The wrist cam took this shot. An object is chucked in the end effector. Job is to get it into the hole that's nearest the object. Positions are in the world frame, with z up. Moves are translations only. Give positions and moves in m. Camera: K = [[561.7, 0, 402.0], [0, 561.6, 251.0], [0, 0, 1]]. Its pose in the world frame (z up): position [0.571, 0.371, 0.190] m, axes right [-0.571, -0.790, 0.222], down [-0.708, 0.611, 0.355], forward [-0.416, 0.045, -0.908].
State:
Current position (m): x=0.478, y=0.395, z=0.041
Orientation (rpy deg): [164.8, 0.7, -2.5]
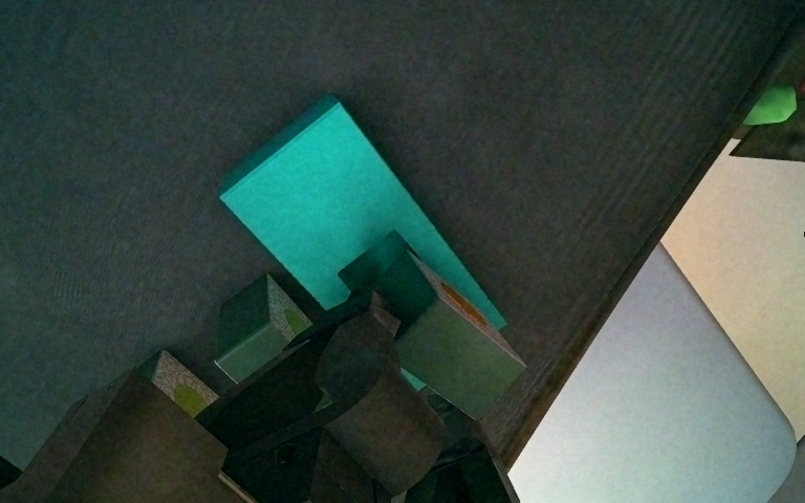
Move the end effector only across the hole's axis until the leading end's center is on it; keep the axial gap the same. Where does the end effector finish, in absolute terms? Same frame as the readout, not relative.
x=0.484, y=0.399, z=0.041

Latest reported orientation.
[164.8, 0.7, -2.5]

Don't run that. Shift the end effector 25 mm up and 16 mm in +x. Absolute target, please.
x=0.494, y=0.395, z=0.066
